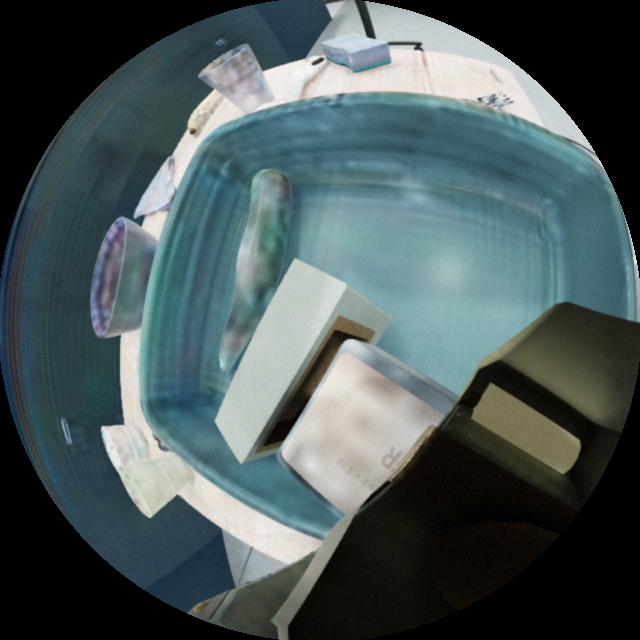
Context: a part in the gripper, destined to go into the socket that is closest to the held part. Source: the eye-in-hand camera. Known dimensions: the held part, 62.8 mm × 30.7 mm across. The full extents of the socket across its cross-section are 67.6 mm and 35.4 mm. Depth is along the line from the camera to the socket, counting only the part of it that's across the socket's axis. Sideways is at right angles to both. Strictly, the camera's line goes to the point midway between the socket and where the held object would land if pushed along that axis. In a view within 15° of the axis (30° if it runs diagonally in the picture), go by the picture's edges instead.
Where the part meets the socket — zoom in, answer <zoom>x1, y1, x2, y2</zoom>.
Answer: <zoom>140, 240, 430, 530</zoom>
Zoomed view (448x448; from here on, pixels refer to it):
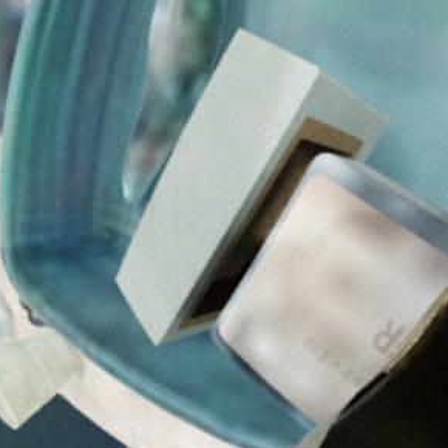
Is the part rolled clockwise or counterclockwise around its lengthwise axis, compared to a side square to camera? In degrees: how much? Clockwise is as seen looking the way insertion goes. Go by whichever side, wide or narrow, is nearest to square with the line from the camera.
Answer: 24° counterclockwise
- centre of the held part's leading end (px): (285, 248)
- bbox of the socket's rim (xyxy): [188, 137, 353, 319]
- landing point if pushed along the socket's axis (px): (267, 231)
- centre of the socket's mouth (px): (273, 238)
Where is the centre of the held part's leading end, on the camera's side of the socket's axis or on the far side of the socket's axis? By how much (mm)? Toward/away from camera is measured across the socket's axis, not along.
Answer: 7 mm to the camera's side
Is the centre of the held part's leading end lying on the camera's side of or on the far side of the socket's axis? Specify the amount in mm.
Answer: 7 mm to the camera's side
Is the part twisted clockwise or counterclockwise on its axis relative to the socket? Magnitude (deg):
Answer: 1° clockwise
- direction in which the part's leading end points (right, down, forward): [-0.71, -0.44, 0.55]
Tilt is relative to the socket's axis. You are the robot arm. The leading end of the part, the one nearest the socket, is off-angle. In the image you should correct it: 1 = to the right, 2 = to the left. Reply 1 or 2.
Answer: 1
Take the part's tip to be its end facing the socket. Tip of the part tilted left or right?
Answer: Left
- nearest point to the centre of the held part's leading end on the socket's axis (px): (290, 254)
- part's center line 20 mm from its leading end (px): (340, 291)
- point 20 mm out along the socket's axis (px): (319, 281)
